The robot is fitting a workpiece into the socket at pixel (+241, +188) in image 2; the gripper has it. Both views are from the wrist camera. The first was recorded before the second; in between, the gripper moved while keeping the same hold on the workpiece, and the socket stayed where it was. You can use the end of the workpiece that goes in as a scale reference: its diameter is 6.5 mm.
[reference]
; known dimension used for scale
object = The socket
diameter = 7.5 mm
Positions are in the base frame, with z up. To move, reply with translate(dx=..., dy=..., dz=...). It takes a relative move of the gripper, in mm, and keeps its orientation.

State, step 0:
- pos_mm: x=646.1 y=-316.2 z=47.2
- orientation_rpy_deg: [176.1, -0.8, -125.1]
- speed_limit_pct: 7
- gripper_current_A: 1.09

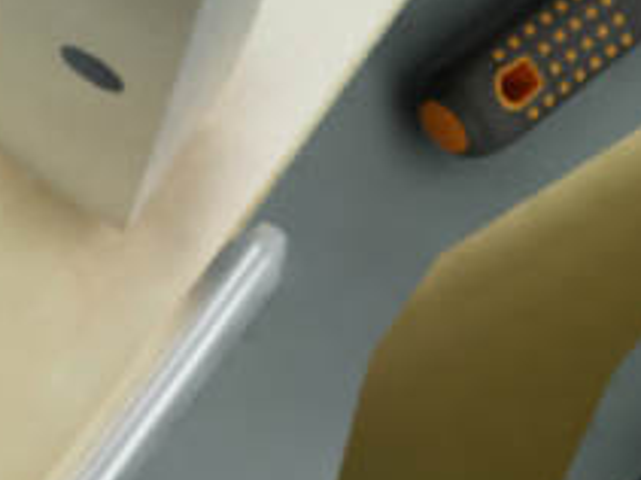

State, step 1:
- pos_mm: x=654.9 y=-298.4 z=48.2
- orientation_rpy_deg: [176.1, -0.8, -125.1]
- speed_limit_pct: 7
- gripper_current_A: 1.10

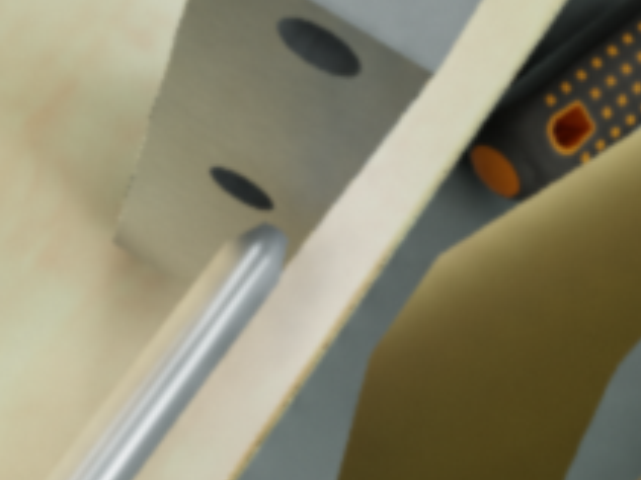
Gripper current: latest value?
1.10 A
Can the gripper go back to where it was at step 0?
translate(dx=-8.8, dy=-17.8, dz=-1.0)
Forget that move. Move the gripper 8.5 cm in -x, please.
translate(dx=-85.0, dy=0.0, dz=0.0)
